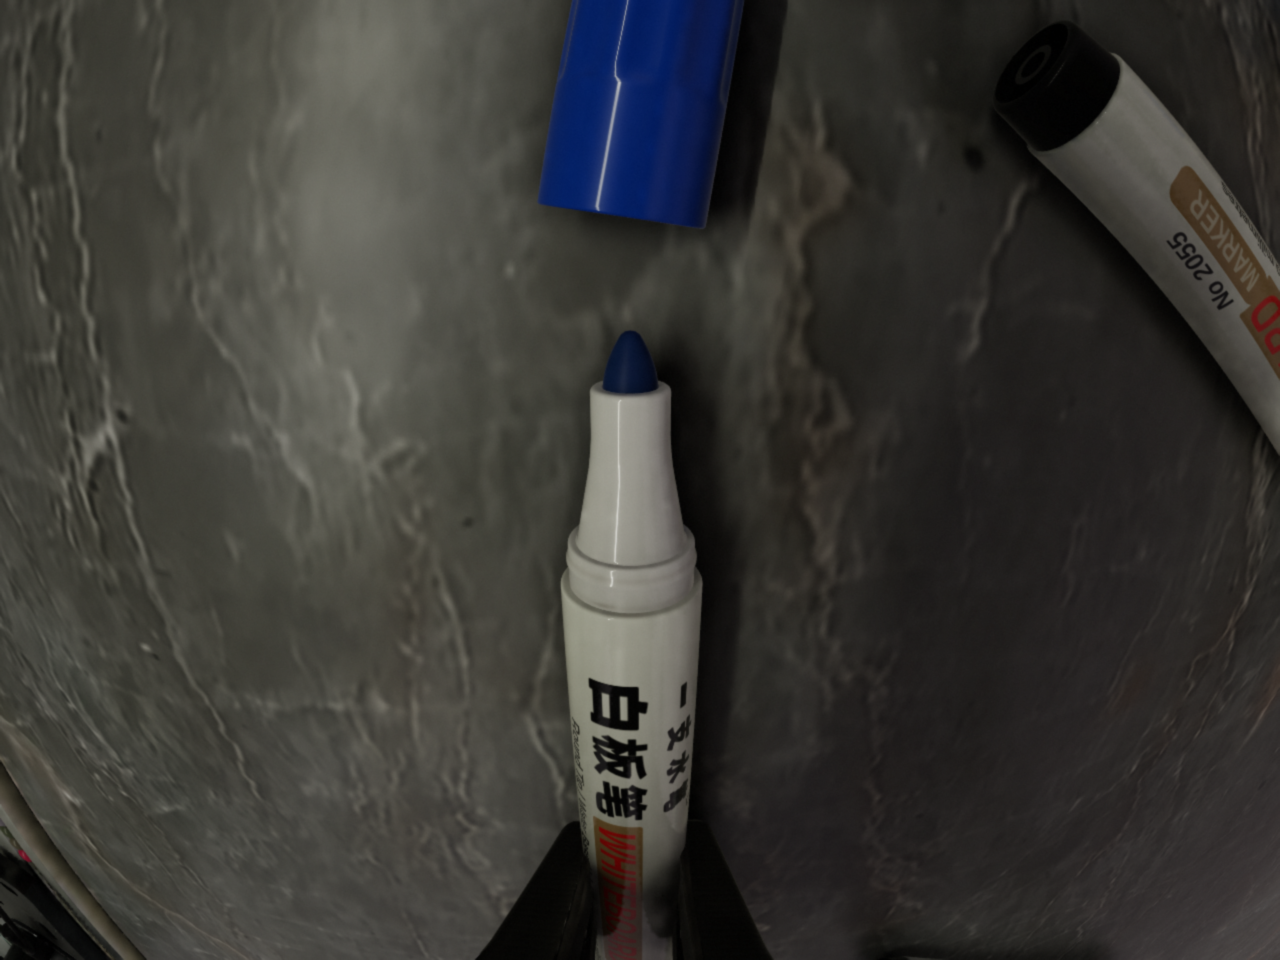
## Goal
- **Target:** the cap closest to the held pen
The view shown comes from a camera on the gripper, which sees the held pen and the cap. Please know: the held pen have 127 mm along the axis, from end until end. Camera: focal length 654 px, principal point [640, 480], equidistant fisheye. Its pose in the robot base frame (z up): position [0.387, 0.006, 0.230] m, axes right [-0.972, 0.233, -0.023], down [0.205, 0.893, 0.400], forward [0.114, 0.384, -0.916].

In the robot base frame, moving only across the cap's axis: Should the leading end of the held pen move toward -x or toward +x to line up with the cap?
+x
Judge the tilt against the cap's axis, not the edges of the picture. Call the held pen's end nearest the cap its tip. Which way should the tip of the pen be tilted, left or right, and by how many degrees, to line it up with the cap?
Right, 9 degrees
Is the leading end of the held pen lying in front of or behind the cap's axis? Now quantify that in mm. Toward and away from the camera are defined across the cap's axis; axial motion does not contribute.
Hard to tell from this view: somewhere between 13.0 mm in front and 1.0 mm behind. I'd look again from closer, or from another side.
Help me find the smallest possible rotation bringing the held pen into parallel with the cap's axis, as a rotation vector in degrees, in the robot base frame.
[-1, 0, -9]
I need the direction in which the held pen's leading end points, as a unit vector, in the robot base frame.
[-0.23, -0.97, -0.01]
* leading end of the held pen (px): [630, 330]
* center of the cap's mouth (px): [621, 215]
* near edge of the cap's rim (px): [619, 216]
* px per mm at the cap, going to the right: 12.0
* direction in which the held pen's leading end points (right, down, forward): [0.00, -0.92, -0.39]
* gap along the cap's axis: 9.3 mm
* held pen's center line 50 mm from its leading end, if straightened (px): [566, 754]
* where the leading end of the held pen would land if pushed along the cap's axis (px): [648, 219]
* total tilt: 9°
